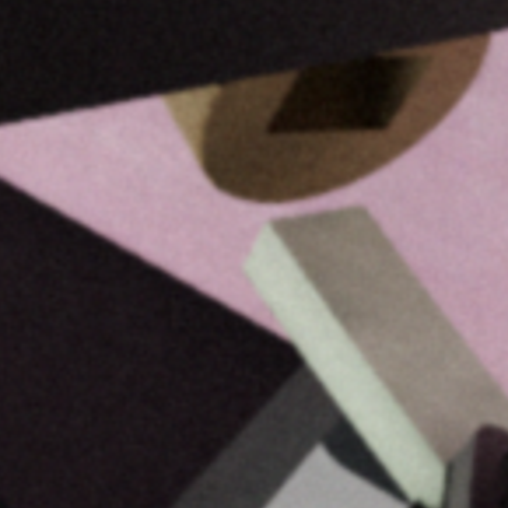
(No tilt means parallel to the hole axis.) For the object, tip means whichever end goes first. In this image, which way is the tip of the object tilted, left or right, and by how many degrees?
Left, 7 degrees
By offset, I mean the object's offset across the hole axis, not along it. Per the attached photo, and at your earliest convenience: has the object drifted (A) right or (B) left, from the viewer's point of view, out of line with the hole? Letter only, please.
B
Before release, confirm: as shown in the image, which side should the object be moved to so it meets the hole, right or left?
Right
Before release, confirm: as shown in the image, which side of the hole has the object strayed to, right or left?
Left
